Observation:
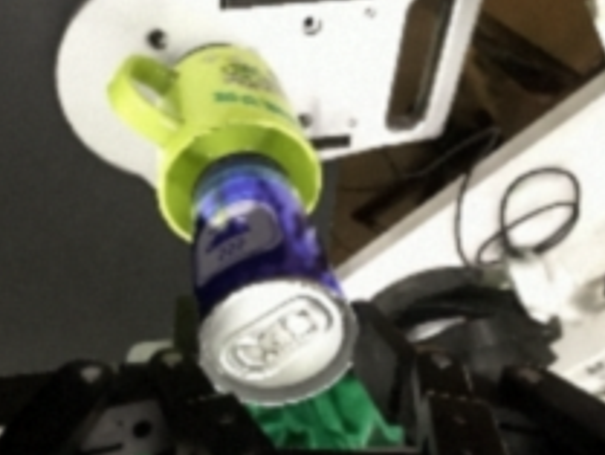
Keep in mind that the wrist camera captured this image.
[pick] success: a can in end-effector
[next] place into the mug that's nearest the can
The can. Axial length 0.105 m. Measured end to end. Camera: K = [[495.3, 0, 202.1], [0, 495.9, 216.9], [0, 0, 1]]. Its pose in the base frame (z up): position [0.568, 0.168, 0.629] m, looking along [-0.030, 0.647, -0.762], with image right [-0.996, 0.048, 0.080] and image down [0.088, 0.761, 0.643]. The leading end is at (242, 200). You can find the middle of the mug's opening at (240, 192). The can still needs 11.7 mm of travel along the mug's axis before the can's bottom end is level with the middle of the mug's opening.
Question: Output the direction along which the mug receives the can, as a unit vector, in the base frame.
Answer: [0.00, 0.00, -1.00]
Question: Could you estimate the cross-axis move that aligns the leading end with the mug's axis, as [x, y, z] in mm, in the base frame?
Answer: [-0.5, 4.3, 0.0]
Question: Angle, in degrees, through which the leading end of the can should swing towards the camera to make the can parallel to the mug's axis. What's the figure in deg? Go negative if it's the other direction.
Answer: 12
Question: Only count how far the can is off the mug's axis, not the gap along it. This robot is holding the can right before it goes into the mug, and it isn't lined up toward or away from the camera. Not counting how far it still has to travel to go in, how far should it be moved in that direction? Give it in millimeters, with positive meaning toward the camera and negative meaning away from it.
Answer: -4 mm
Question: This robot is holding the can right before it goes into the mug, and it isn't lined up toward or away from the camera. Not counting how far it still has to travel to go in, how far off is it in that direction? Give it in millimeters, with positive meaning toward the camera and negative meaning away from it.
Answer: +4 mm
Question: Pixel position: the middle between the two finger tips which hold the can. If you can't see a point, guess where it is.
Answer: (270, 320)
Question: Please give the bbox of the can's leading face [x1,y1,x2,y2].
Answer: [190, 151, 294, 244]
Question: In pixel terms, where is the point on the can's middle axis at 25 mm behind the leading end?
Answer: (248, 224)
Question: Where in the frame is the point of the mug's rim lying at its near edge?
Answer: (225, 127)
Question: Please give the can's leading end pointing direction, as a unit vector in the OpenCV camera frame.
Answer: [-0.03, -0.47, 0.88]
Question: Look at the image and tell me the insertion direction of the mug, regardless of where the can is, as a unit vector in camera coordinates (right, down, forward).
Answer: [-0.08, -0.64, 0.76]
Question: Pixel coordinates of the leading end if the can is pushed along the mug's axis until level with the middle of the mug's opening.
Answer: (239, 186)
